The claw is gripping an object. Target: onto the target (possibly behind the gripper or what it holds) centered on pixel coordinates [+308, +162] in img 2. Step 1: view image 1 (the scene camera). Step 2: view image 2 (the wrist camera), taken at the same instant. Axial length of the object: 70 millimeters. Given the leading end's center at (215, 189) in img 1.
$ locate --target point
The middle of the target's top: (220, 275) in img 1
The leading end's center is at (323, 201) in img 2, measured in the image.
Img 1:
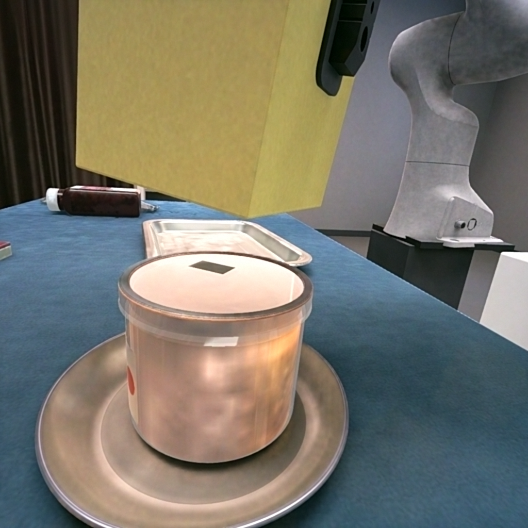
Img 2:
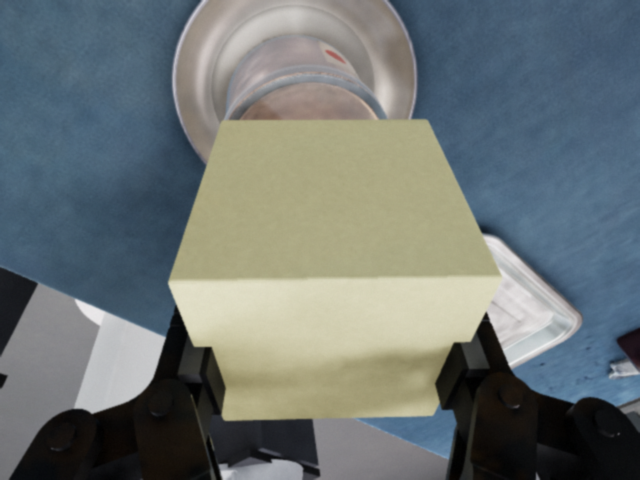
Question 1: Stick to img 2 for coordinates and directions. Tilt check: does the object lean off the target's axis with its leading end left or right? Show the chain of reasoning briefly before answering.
Leading end at (323, 201)
50 mm back along its center line: (329, 304)
If it were straight, that would be at (349, 299)
The difference has a component of 20.8 px left
At about 3.31 px/mm, that's 20.8 / 3.31 = 6.3 mm
Its rear end leans asin(6.3 / 50) = 7° that way, so its leading end points right
=> right
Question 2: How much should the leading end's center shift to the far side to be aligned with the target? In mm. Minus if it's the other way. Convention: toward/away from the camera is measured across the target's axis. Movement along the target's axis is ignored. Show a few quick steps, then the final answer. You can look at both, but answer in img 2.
Img 2: leading end at (323, 201), target at (308, 162)
Img 1: leading end at (215, 189), target at (220, 275)
Let g be the gap along the axis, d the offset away from img 2's camera, and s the offset to the right in img 2
s ≈ 2.1 mm
In img 2 it looks 16.0 mm out along the axis: 0.52 g + 0.85 d - 0.01 s = 16.0
In img 1 it looks 34.1 mm out along the axis: 0.94 g + 0.31 d + 0.12 s = 34.1
Solving: g = 37.3 mm, d = -4.0 mm
=> +4.0
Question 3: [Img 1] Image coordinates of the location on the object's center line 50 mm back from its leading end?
(237, 47)
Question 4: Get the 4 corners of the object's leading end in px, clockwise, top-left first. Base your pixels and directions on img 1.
(74, 166), (199, 174), (321, 207), (246, 220)
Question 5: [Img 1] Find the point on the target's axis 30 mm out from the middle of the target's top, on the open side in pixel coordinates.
(223, 207)
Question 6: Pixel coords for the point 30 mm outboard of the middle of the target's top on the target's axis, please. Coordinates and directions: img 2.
(317, 200)
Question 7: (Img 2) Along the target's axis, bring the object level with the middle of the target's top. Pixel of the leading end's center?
(311, 154)
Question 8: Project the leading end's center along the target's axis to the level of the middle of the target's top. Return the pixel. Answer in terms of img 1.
(211, 277)
